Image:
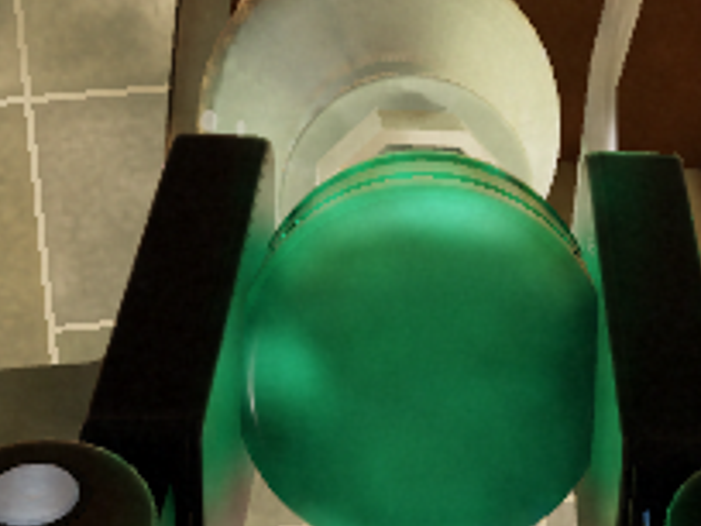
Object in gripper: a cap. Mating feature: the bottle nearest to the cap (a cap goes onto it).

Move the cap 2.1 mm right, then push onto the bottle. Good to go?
No. Swing the cap's tail end 5° right, pivoting on its leading end. Then make that move, and guide it straight on.
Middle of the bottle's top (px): (419,232)
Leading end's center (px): (423,317)
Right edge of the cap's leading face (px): (594,316)
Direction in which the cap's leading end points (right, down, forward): [-0.02, -0.08, 1.00]
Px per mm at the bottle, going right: 10.6
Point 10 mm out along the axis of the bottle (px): (428,256)
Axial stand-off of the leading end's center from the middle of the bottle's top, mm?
Hard to tell when looking along the axis: probably 29 to 46 mm. A side view would settle it.
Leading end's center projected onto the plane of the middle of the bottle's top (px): (396,229)
